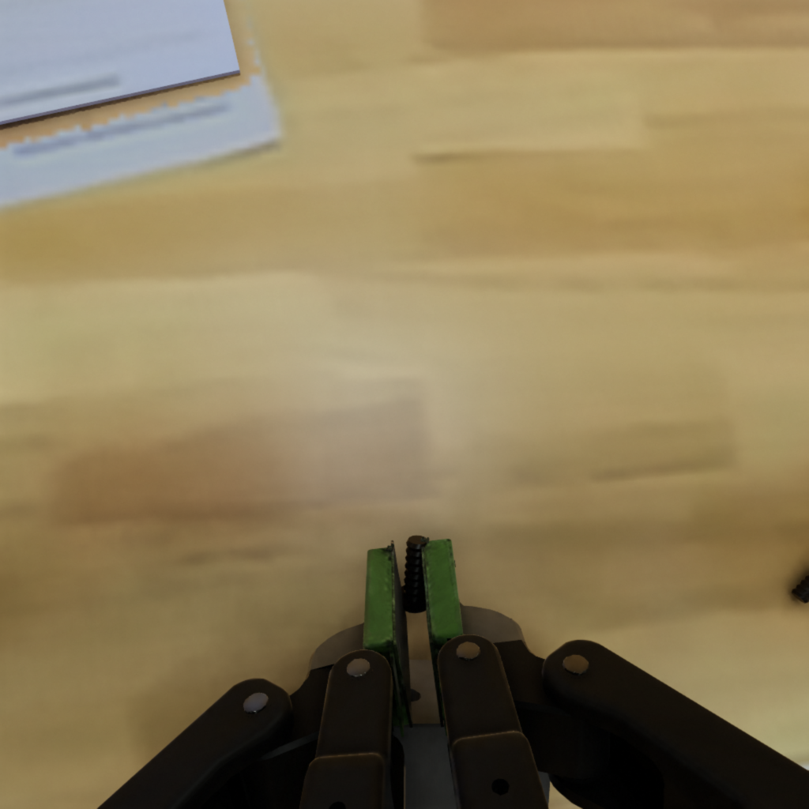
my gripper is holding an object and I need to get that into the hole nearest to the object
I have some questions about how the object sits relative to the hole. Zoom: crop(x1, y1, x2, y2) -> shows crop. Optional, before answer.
crop(240, 500, 500, 760)
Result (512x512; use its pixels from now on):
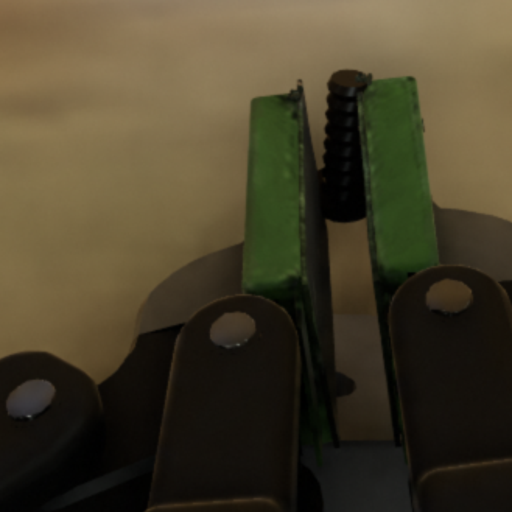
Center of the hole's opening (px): (308, 380)
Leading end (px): (341, 210)
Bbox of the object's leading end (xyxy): [306, 191, 376, 231]
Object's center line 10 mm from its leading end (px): (345, 143)
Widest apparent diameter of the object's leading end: 69 px
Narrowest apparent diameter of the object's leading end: 39 px
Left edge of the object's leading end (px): (306, 207)
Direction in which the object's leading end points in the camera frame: [-0.05, 0.97, 0.24]
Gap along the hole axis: 22 mm
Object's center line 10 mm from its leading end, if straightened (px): (349, 134)
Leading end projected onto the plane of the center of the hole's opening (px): (323, 382)
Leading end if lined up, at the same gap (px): (327, 209)
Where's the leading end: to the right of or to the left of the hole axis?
Right
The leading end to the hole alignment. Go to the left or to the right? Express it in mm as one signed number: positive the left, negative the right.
2
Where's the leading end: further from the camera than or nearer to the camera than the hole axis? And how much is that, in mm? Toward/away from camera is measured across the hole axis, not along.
0 mm
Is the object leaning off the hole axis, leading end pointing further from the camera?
Yes
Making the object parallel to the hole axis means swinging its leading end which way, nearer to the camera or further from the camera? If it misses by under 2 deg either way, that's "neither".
Nearer
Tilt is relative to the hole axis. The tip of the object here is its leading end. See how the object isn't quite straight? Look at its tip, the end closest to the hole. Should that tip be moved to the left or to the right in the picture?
Left
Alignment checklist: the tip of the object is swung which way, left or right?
right
